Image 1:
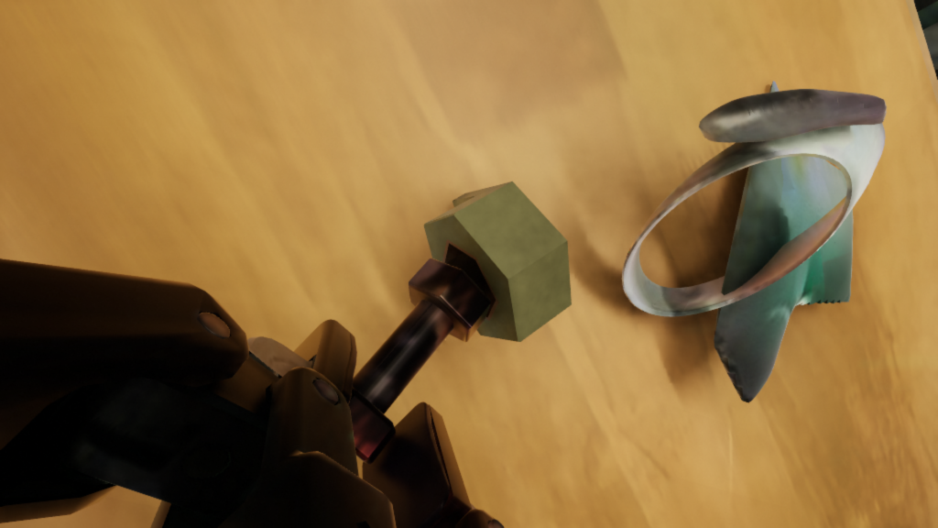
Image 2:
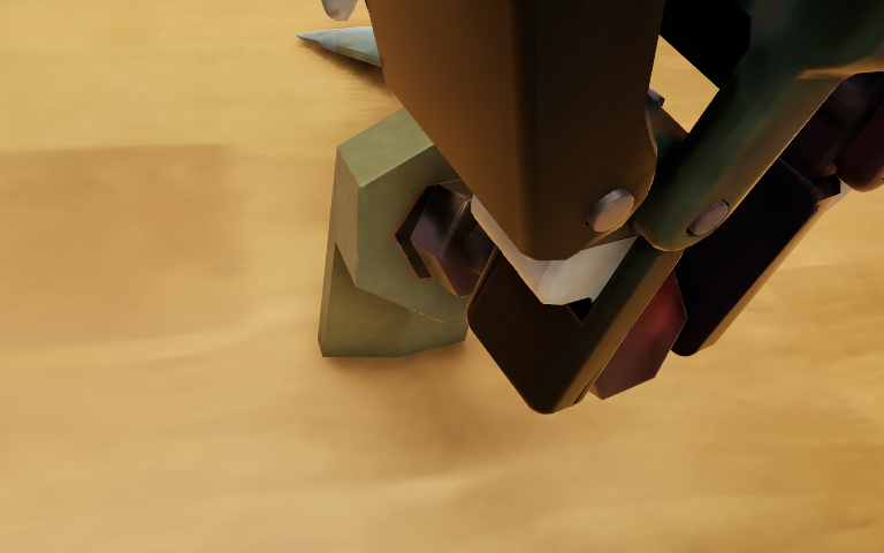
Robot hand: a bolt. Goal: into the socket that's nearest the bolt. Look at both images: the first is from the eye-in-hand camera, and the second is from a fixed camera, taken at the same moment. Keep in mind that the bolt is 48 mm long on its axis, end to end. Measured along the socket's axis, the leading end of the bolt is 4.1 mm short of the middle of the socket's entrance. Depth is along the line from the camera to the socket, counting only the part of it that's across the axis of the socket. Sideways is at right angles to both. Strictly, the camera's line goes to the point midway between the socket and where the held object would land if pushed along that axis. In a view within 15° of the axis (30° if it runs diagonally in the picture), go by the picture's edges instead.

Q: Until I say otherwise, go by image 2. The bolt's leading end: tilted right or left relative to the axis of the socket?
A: left
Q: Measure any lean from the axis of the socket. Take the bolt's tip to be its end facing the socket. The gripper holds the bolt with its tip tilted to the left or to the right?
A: The tip is tilted to the left.
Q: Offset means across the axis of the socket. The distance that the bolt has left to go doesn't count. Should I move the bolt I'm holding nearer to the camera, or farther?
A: I should move it farther.
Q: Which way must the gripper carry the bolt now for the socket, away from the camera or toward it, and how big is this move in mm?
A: Away from the camera, 3.4 mm.
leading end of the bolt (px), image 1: (461, 285)
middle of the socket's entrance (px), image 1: (468, 280)
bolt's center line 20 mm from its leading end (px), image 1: (413, 342)
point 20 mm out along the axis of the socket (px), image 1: (408, 318)
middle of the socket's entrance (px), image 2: (451, 231)
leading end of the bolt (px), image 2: (456, 224)
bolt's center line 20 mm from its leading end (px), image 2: (522, 264)
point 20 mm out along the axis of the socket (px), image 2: (486, 282)
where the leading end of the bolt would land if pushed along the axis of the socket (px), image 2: (449, 215)
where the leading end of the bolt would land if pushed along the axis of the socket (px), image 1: (473, 278)
